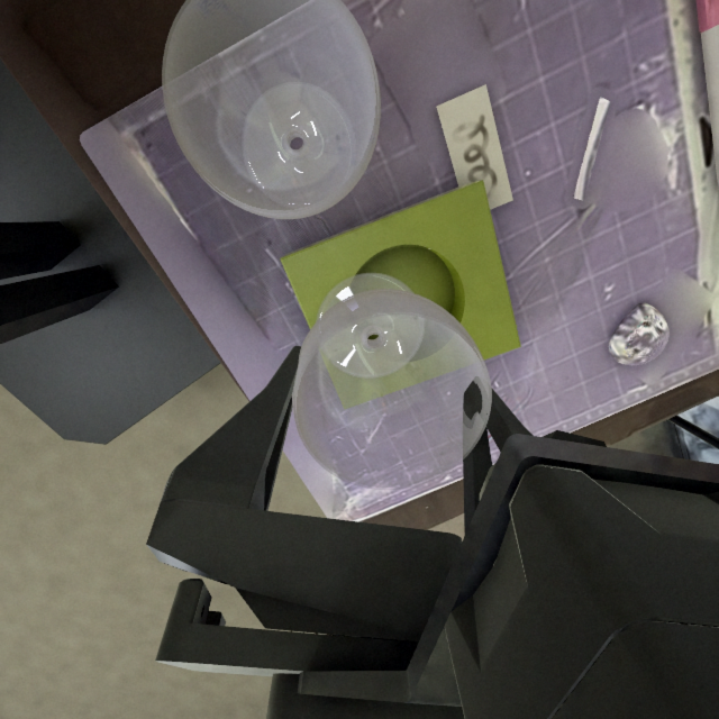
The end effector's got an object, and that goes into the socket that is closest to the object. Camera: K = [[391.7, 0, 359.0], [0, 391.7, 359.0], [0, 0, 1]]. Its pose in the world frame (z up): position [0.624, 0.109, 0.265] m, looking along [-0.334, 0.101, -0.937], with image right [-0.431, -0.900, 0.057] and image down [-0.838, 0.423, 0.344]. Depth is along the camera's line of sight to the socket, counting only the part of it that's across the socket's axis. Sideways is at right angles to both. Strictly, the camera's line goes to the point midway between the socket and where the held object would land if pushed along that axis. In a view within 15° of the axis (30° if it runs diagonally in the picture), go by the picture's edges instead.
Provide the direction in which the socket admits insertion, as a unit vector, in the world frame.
[0.00, 0.00, -1.00]
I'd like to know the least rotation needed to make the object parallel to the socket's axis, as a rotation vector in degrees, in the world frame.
[0, 1, 0]
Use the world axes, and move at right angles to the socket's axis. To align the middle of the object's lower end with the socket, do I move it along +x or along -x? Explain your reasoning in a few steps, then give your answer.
Move right ≈ 24.9 mm, along [0.04, -1.00, 0.00]
Move to the far side ≈ -1.3 mm, along [-1.00, -0.04, 0.00]
x: 24.9 × 0.04 + -1.3 × -1.0 = 2.3 mm
Final answer: +x
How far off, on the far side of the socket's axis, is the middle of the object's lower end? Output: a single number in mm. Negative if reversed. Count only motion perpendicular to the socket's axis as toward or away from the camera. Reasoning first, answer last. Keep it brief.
Leading end at (370, 327), socket at (405, 306)
Gap along the axis ≈ 0.3 mm
Pushed straight in, it lands at (370, 327)
Its miss has a component of 2.1 px to the far side
Scale that way ≈ 1.58 px/mm
Offset = 2.1 / 1.58 = 1.3 mm
Final answer: 1.3
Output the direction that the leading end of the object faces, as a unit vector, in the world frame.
[0.01, 0.00, -1.00]
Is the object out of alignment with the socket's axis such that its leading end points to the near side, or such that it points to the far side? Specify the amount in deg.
near side, 1°
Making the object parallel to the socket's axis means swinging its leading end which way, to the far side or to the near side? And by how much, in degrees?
far side, 1°
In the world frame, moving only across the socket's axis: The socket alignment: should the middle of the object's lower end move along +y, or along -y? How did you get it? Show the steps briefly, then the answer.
Move right ≈ 24.9 mm, along [0.04, -1.00, 0.00]
Move to the far side ≈ -1.3 mm, along [-1.00, -0.04, 0.00]
y: 24.9 × -1.0 + -1.3 × -0.04 = -24.8 mm
Final answer: -y
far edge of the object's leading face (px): (394, 371)
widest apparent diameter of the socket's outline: 121 px
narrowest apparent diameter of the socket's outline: 114 px
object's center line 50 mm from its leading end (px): (379, 355)
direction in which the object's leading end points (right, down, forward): [-0.06, -0.36, 0.93]
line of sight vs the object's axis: 17°
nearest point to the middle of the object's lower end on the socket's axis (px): (406, 306)
